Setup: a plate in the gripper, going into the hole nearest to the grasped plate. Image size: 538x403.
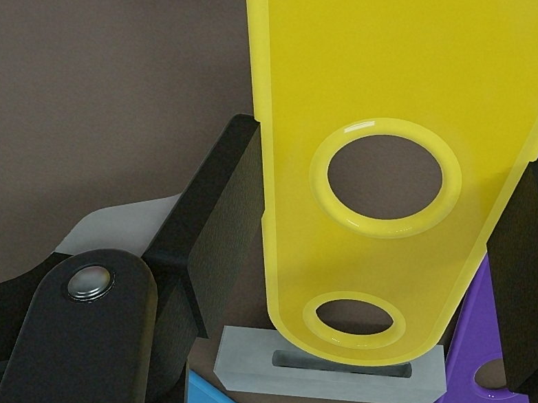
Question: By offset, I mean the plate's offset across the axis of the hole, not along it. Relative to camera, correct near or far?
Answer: Far

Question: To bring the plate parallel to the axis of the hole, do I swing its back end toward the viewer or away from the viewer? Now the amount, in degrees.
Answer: Toward, 10°

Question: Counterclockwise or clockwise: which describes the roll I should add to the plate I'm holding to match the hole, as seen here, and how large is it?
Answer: Counterclockwise, 5°.

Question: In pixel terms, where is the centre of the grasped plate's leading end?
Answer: (345, 359)

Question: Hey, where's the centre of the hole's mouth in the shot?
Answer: (342, 363)

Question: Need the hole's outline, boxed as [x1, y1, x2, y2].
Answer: [270, 349, 412, 378]

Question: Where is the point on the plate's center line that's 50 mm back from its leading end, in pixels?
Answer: (364, 268)

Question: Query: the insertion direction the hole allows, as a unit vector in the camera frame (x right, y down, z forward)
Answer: [-0.07, 0.57, 0.82]

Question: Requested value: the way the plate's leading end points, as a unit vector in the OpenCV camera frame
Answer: [-0.10, 0.70, 0.71]

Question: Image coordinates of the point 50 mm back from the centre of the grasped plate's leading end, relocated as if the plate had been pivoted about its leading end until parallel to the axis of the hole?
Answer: (361, 297)

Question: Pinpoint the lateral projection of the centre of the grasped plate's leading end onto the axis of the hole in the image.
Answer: (345, 352)

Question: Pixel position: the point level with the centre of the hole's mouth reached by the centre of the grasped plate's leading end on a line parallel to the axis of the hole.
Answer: (342, 370)
